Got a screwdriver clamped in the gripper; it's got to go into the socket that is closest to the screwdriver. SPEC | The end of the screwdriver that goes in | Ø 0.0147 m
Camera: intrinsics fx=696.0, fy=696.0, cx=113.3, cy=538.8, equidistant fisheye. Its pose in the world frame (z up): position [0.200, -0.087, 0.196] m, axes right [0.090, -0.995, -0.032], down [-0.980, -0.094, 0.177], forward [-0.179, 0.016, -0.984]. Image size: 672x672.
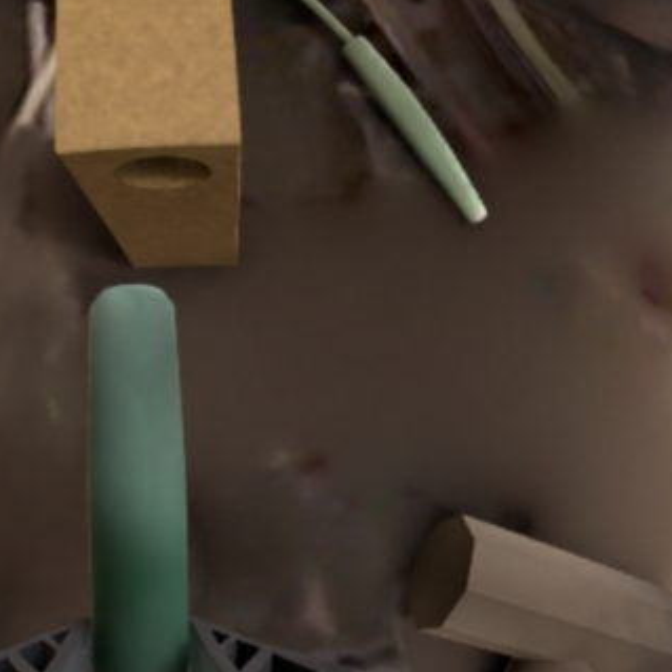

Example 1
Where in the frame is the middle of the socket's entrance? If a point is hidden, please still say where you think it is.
(162, 173)

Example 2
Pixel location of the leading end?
(131, 288)

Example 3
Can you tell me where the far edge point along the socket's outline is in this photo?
(161, 188)

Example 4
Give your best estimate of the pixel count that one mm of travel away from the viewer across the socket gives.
1.9

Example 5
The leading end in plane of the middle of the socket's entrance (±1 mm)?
No

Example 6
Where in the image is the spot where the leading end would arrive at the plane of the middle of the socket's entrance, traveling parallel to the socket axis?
(129, 174)

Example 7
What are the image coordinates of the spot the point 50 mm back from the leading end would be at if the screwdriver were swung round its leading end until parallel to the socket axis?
(135, 582)

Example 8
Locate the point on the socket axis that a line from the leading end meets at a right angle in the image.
(165, 287)

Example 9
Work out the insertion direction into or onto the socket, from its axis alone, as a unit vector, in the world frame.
[0.99, 0.10, 0.00]

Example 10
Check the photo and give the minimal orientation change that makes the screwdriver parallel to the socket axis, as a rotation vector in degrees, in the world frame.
[1, -7, -1]

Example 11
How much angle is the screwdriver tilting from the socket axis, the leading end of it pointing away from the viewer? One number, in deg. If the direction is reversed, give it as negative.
7.1

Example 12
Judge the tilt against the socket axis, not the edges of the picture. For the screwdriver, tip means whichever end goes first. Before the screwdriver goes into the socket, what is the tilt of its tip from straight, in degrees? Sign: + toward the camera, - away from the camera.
-7.1°

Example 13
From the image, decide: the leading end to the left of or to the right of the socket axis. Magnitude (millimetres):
Left, 6 mm

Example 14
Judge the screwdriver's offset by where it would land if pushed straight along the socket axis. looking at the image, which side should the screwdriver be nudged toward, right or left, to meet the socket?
right

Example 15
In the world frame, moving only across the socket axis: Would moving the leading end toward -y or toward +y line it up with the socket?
-y

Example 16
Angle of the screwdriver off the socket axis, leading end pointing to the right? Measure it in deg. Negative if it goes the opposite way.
-0.7

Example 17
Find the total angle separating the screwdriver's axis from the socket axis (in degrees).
7.1 degrees
